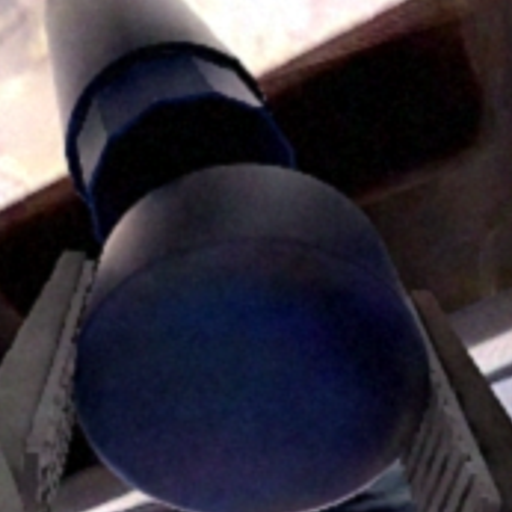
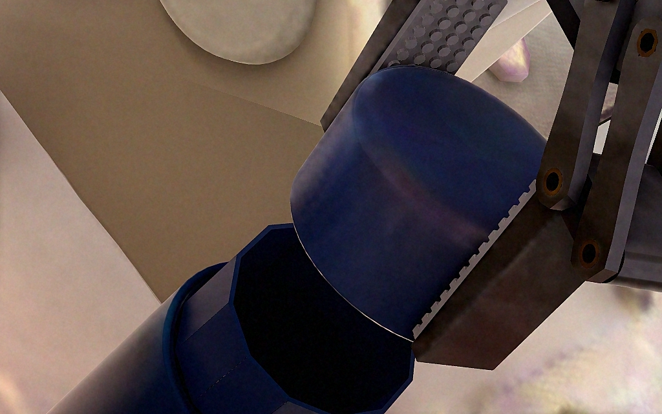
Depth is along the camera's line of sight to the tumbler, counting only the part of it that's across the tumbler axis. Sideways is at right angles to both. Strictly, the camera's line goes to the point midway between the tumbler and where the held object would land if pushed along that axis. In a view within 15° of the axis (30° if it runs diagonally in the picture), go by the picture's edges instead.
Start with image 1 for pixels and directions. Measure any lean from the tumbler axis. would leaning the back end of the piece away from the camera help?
yes
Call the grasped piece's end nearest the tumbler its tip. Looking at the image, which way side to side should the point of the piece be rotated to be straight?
Left
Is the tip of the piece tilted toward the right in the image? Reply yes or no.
yes
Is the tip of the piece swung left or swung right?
It's swung right.
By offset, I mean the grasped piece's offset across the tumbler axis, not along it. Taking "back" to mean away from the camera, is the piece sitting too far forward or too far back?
too far back
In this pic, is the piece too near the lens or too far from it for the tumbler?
Too far
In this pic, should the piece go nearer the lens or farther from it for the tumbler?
Nearer
